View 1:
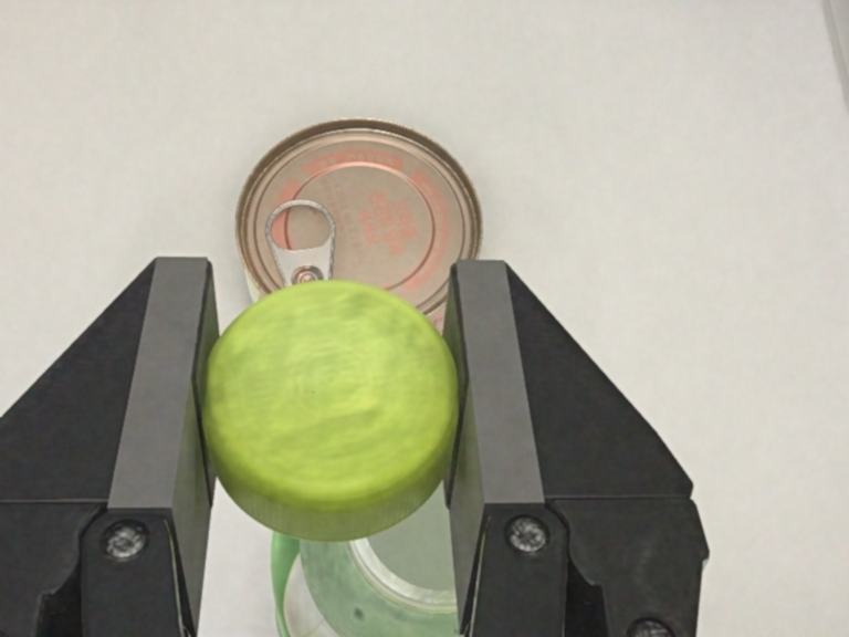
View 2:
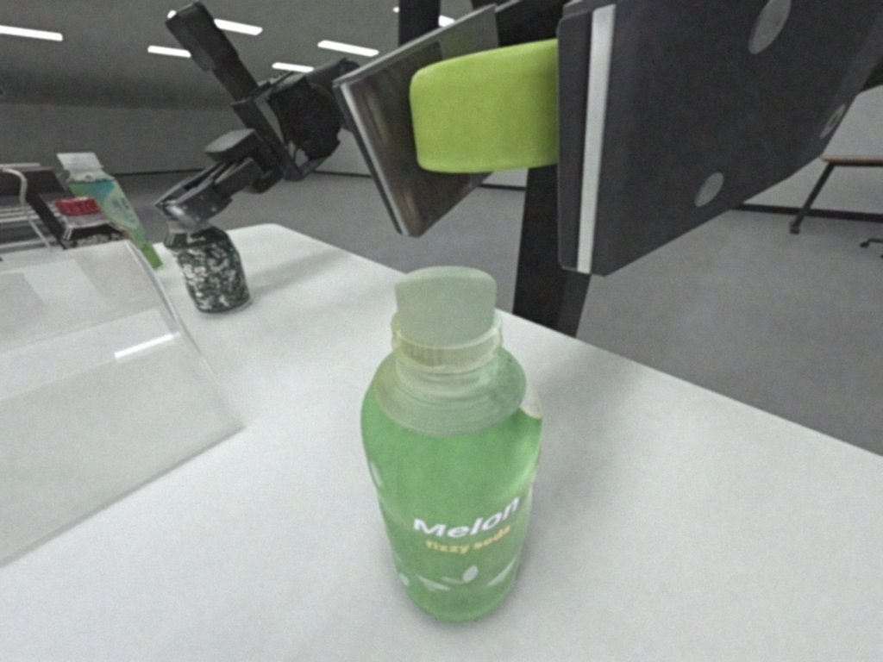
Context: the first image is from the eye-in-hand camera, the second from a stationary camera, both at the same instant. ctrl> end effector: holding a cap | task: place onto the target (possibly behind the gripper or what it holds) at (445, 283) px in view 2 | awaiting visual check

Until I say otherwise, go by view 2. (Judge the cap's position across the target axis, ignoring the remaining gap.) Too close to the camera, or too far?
Too close.

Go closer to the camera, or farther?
Farther.

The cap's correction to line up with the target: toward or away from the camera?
Away

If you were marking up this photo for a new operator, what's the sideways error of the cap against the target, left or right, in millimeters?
Right, 12.3 mm

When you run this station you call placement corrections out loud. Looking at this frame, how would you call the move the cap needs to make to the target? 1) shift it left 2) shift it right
1

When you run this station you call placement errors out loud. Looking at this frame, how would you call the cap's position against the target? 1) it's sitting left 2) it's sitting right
2

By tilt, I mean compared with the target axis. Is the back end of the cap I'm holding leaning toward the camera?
Yes.

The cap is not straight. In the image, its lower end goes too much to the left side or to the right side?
right

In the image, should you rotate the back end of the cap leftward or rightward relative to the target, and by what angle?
Rightward, 5°
